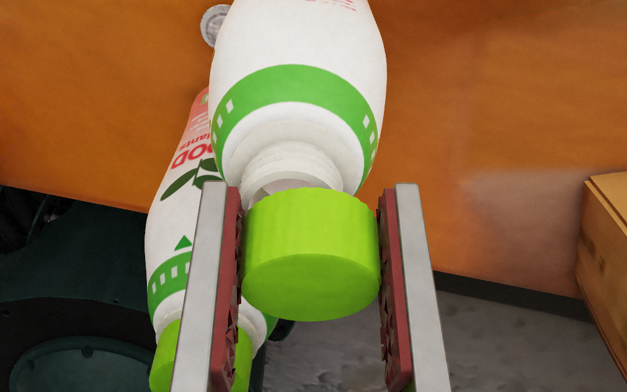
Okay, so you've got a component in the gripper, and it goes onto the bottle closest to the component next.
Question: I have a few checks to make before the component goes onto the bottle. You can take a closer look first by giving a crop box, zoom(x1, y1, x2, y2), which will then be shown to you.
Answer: zoom(190, 110, 440, 360)
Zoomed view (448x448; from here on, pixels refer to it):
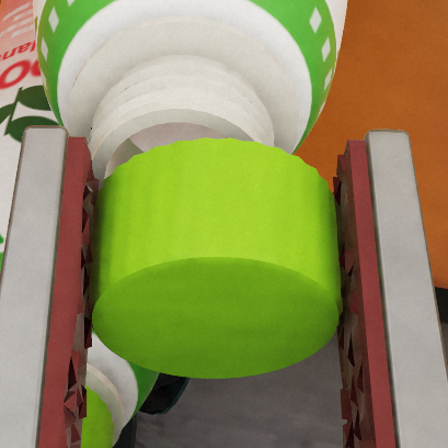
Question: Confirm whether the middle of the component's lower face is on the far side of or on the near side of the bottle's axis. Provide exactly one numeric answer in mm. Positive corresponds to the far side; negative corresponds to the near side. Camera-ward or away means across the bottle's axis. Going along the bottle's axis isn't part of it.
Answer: -0.3
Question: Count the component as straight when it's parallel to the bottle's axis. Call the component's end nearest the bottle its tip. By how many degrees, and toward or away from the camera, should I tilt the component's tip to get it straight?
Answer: 16 degrees, away from the camera.
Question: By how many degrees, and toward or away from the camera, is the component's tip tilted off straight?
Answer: 16 degrees, toward the camera.
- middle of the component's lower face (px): (214, 214)
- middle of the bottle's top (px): (180, 185)
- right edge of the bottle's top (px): (271, 188)
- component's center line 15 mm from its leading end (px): (215, 316)
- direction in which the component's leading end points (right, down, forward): [-0.01, -0.78, 0.63]
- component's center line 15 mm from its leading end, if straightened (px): (214, 294)
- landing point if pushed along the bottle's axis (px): (215, 184)
